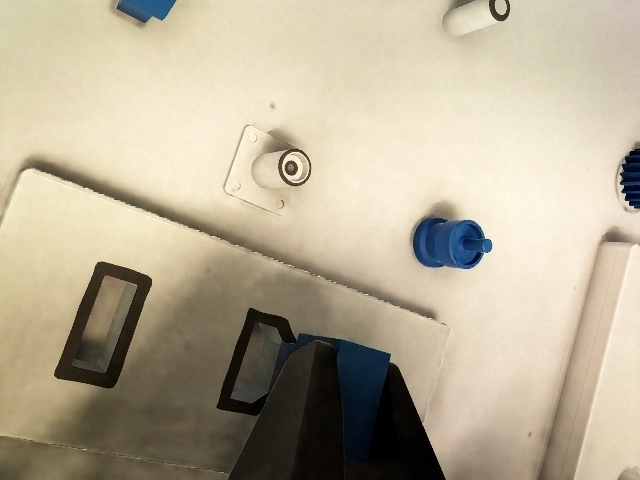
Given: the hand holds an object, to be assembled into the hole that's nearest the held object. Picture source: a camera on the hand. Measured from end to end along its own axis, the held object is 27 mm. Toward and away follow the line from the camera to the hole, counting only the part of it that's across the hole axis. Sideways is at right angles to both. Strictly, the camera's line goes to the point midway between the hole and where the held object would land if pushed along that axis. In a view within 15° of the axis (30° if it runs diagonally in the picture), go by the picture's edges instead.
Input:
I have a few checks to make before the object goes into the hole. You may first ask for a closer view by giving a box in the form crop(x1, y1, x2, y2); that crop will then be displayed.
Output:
crop(200, 270, 400, 470)
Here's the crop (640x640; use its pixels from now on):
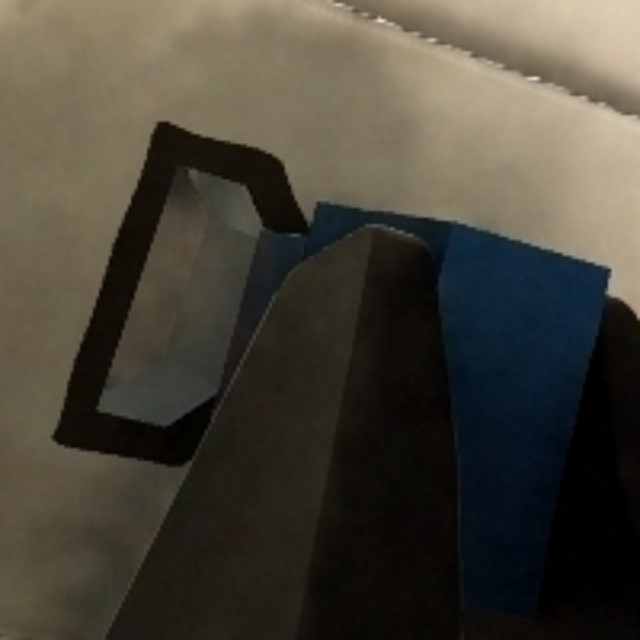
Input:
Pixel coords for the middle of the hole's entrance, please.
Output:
(195, 303)
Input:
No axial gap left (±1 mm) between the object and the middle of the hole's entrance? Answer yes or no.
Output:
No
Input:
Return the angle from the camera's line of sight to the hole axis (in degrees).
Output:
29°
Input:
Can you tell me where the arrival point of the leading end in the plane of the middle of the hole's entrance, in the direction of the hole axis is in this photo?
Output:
(221, 327)
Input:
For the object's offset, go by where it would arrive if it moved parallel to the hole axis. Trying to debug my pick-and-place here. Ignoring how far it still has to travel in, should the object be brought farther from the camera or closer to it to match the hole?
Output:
Closer
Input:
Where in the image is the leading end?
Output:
(278, 356)
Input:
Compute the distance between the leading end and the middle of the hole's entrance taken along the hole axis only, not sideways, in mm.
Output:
9 mm
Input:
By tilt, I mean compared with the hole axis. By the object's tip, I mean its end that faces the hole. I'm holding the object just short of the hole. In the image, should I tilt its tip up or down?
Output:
Up
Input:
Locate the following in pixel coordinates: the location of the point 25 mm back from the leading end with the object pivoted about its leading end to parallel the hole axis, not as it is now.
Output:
(475, 457)
